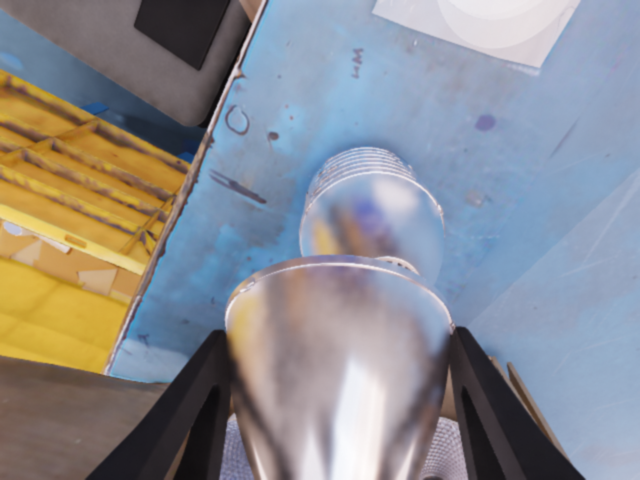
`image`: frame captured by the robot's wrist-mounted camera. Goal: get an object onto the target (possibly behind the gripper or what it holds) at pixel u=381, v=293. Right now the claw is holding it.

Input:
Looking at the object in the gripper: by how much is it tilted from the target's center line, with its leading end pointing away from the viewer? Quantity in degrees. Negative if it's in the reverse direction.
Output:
-16
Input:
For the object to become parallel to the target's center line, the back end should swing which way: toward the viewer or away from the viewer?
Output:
Toward
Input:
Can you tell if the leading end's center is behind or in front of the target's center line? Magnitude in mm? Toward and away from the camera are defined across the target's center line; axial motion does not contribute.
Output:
In front, 2 mm
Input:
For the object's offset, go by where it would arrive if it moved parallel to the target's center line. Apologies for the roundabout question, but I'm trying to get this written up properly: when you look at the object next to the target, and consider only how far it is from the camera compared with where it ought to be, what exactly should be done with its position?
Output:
Move it farther from the camera
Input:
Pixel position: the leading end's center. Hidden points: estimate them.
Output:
(336, 330)
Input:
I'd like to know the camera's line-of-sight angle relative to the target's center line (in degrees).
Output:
37 degrees
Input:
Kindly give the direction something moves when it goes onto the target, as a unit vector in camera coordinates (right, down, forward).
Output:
[0.04, -0.46, 0.89]
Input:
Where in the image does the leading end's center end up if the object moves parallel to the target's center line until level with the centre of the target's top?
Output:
(336, 292)
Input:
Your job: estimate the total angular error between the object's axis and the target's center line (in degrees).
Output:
16 degrees
